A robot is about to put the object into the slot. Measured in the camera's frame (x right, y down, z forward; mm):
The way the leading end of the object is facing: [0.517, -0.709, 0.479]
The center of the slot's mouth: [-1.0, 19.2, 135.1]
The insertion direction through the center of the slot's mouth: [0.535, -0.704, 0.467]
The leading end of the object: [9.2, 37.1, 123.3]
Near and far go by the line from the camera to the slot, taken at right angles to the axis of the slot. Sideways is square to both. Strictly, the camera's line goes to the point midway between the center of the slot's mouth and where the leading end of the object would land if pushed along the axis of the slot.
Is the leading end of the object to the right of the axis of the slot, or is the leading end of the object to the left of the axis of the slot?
Right
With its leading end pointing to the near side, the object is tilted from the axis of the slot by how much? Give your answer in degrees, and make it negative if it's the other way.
-0.6
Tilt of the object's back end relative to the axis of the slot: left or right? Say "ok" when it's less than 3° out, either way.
ok
